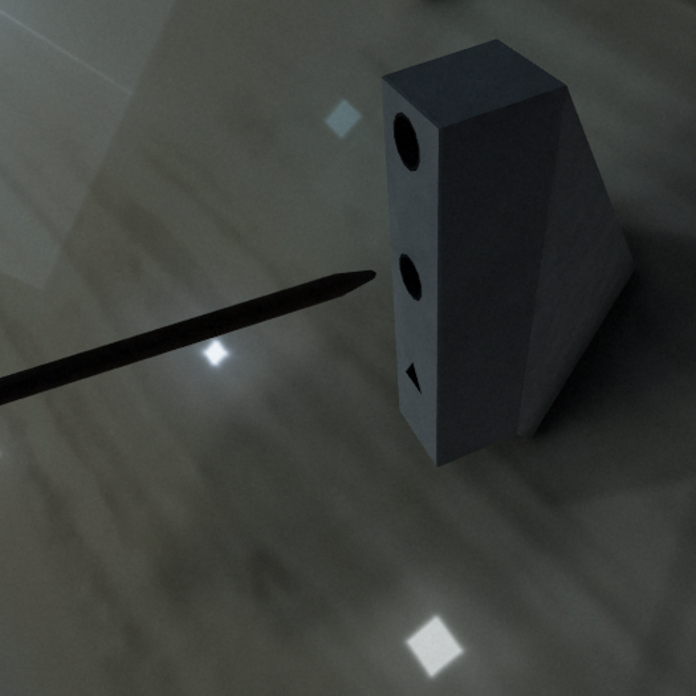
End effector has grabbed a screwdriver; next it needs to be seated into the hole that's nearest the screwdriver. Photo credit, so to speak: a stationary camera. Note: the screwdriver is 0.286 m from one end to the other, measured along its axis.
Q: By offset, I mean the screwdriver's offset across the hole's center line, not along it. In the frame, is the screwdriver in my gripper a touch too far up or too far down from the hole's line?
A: up
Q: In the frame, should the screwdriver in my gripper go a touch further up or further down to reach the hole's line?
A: down
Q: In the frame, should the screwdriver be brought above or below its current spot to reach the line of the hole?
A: Below
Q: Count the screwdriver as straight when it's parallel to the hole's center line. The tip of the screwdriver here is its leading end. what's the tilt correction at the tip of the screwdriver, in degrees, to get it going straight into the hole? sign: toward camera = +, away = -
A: +3°
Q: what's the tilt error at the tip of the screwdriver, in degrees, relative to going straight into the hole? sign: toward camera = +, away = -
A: -3°
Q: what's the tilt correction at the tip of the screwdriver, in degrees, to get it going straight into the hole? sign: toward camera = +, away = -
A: +3°
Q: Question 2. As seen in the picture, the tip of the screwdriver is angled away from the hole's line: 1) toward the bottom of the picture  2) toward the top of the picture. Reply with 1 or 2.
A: 1
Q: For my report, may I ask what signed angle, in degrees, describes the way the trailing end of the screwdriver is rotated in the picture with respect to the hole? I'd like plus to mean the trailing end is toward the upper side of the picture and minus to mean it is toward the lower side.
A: +3°
